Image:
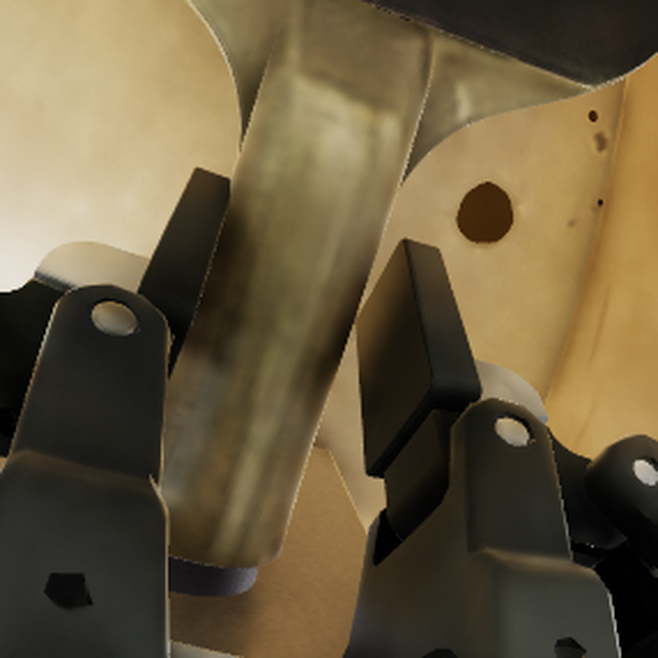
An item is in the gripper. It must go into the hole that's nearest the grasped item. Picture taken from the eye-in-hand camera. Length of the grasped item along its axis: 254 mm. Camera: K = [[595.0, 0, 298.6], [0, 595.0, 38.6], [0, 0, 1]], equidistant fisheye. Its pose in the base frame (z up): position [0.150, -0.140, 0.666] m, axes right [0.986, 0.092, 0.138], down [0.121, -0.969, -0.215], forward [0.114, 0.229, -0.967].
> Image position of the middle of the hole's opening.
(166, 545)
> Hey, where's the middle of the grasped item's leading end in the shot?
(188, 525)
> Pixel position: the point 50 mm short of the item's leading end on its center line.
(275, 288)
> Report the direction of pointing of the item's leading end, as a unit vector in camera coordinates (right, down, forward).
[-0.32, 0.92, -0.24]
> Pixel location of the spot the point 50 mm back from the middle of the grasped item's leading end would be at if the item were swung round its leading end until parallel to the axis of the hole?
(265, 285)
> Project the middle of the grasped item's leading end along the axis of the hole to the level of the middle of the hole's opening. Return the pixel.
(178, 556)
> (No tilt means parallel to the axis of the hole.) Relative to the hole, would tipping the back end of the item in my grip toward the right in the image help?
No
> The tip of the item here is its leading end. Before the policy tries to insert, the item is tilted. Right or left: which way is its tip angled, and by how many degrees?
Left, 2 degrees
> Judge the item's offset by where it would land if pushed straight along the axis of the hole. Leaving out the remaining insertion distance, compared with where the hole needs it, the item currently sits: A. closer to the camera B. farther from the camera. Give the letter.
A
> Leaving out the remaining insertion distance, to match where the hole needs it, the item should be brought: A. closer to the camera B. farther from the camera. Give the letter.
B
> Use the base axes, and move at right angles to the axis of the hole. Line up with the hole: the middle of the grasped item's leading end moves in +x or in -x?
-x
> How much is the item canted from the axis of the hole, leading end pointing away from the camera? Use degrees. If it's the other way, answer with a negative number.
0
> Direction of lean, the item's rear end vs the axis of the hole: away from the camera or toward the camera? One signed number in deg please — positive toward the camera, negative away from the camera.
0
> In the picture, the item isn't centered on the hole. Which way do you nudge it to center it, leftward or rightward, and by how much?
Leftward, 2.6 mm
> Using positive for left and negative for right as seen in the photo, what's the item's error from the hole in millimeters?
-2.6 mm
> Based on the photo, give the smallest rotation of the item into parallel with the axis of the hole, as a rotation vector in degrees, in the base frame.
[-1, 0, 2]
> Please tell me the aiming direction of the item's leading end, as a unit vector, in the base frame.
[-0.23, -0.97, -0.01]
